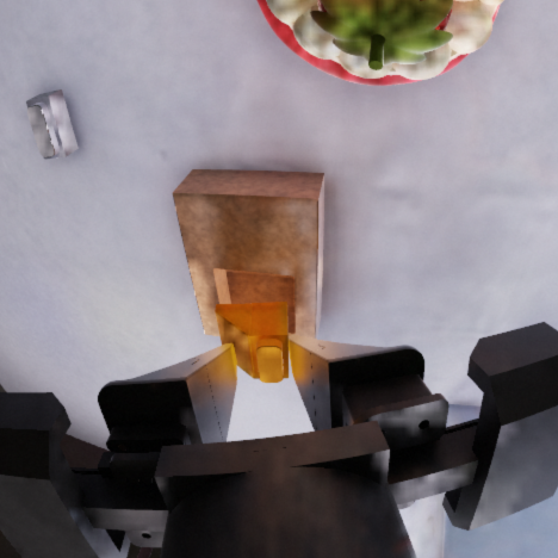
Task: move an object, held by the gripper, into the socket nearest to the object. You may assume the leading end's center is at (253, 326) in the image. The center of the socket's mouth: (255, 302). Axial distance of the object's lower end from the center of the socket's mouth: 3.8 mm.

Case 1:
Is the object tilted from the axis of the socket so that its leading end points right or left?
Left
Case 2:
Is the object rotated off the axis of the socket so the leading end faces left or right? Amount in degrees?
Left, 11 degrees
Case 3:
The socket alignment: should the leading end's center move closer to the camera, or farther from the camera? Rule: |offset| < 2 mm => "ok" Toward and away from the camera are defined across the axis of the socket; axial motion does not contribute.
Closer
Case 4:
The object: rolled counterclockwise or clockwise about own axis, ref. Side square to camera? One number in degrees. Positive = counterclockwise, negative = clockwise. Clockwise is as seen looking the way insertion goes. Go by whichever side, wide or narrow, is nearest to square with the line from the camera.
6
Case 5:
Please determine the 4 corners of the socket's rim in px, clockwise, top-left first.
(212, 268), (294, 275), (295, 334), (223, 325)
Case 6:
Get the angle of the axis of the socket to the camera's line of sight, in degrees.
46 degrees
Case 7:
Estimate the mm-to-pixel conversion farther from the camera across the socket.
1.5
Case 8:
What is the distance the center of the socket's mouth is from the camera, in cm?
18.0 cm
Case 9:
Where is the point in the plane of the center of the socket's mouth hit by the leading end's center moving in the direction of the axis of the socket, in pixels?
(255, 320)
